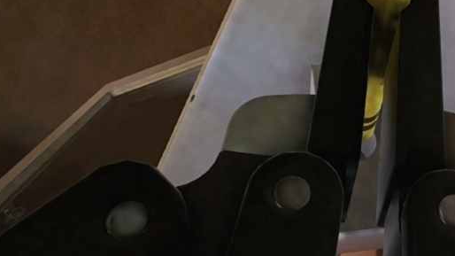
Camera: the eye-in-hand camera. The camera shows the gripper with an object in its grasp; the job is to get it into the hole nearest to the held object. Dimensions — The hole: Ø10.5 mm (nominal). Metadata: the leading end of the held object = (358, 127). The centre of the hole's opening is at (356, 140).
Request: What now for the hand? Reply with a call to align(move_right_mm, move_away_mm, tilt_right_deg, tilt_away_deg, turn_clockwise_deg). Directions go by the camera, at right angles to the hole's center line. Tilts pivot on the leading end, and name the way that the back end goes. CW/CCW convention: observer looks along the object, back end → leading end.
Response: align(0.2, -3.2, 1, -4, 0)
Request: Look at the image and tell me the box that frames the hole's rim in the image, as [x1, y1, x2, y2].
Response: [335, 122, 376, 160]
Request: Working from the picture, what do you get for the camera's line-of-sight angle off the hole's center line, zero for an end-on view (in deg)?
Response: 22
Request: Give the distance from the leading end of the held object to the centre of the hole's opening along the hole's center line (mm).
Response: 1.1
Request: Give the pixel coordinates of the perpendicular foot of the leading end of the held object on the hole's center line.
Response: (356, 139)
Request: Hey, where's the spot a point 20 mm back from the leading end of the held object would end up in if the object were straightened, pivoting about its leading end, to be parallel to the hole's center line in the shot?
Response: (367, 92)
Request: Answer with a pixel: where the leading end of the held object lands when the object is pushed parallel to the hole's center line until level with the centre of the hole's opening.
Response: (357, 129)
